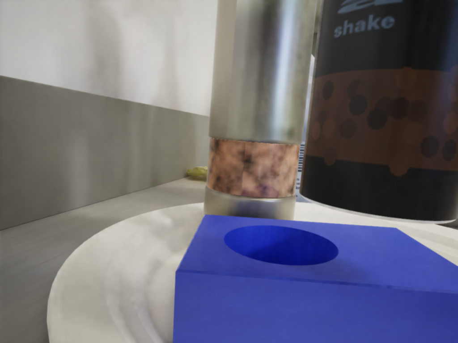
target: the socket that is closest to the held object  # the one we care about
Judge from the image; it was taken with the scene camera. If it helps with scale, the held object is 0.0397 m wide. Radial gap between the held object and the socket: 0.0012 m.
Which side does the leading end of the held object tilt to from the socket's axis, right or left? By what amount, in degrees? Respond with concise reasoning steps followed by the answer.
Leading end at (371, 204)
50 mm back along its center line: (398, 17)
If it were straight, that would be at (393, 16)
The difference has a component of 5.7 px right
At about 4.25 px/mm, that's 5.7 / 4.25 = 1.3 mm
Its rear end leans asin(1.3 / 50) = 1° that way, so its leading end points left
=> left, 1°

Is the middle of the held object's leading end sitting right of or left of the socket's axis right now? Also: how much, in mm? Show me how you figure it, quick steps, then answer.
Leading end at (371, 204), socket at (279, 241)
Gap along the axis ≈ 22.3 mm
Pushed straight in, it lands at (362, 279)
Its miss has a component of 84.8 px right
Scale that way ≈ 3.14 px/mm
Offset = 84.8 / 3.14 = 27.0 mm
=> right, 27.0 mm

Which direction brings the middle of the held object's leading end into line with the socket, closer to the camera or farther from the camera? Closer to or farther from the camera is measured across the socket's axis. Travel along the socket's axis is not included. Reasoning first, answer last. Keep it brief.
Leading end at (371, 204), socket at (279, 241)
Gap along the axis ≈ 22.3 mm
Pushed straight in, it lands at (362, 279)
Its miss has a component of 23.5 px closer to the camera
Scale that way ≈ 1.09 px/mm
Offset = 23.5 / 1.09 = 21.6 mm
=> farther

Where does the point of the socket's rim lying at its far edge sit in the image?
(286, 227)

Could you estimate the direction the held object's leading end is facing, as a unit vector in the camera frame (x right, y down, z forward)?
[-0.09, 0.99, 0.12]

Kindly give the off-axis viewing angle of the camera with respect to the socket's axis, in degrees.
71°

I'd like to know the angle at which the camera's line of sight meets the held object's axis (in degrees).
81°
